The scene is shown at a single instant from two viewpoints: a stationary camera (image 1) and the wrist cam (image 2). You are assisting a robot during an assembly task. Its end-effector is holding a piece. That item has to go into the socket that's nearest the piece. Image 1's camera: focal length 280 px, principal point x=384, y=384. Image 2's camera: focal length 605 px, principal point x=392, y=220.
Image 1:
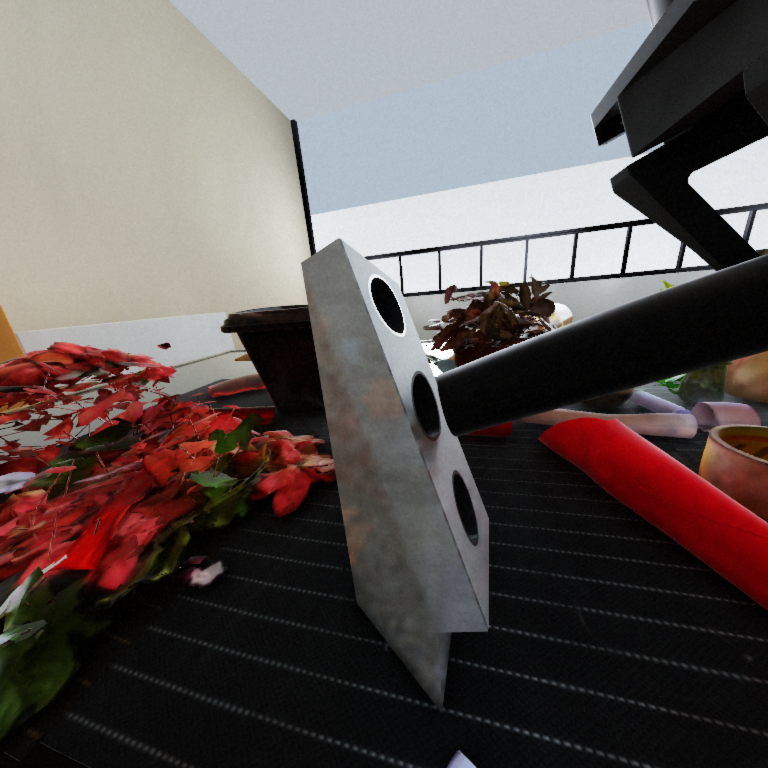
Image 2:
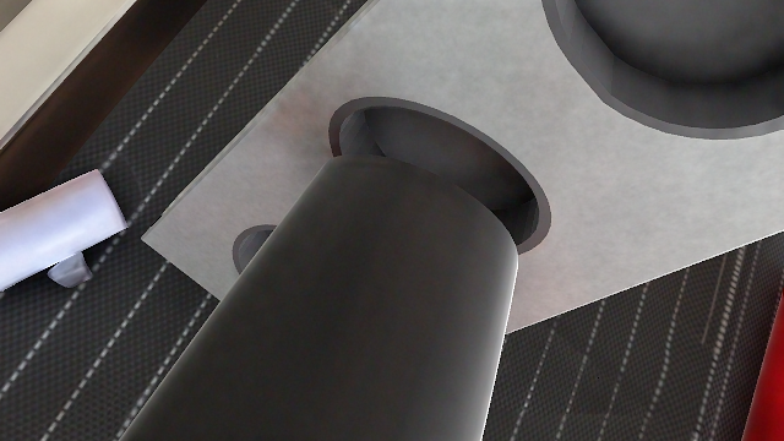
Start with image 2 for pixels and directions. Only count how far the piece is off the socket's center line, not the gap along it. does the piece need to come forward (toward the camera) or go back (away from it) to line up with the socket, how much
forward, 4 mm
